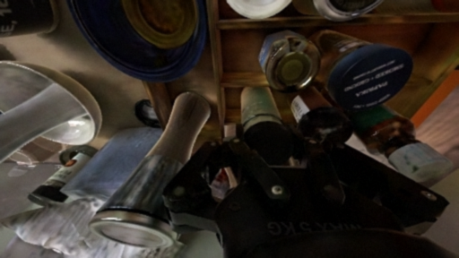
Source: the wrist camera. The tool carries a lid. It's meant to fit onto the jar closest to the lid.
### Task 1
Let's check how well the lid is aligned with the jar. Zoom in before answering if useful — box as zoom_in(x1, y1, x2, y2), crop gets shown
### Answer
zoom_in(210, 100, 310, 200)
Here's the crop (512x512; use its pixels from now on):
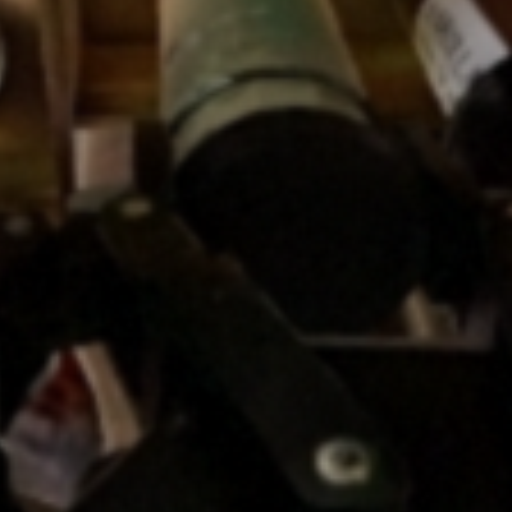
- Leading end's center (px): [283, 220]
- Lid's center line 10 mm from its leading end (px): [294, 250]
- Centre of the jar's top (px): [275, 192]
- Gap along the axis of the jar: 8.1 mm
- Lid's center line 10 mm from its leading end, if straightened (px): [290, 257]

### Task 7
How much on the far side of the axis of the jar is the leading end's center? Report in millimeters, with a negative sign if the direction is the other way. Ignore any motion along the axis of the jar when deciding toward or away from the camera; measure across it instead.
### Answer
0.4
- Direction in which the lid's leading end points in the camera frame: [0.01, -0.46, 0.89]

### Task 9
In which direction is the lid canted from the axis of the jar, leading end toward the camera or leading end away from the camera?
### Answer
Away

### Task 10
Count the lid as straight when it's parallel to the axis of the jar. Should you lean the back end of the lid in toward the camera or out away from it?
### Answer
away
